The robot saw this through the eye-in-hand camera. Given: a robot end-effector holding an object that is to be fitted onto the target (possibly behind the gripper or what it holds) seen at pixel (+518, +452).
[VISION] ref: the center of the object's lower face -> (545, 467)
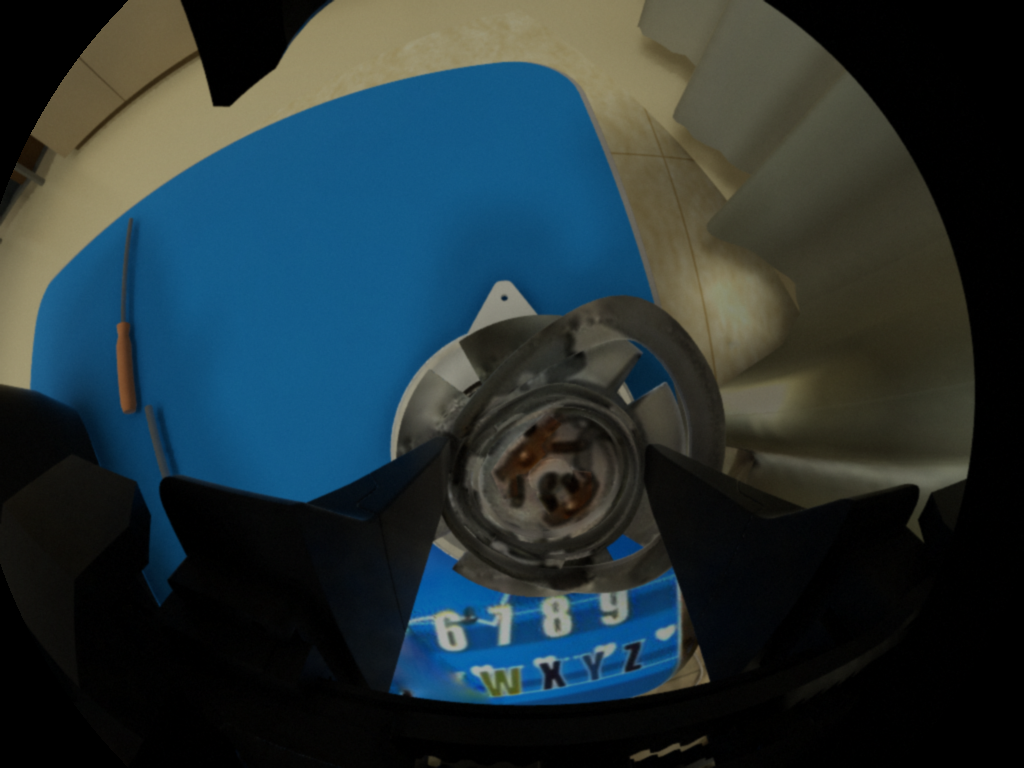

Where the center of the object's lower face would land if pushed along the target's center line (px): (539, 459)
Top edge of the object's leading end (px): (546, 315)
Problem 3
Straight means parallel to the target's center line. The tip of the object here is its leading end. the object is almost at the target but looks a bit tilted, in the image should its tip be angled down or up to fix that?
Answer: its tip should be angled down.
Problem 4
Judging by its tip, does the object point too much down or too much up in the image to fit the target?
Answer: up
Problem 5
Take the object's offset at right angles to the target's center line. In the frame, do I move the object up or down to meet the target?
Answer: up
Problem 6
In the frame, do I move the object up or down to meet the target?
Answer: up
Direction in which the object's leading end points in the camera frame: [-0.01, -0.02, 1.00]
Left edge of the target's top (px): (389, 449)
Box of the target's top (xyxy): [390, 322, 644, 575]
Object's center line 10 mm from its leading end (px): (548, 475)
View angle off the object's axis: 15°
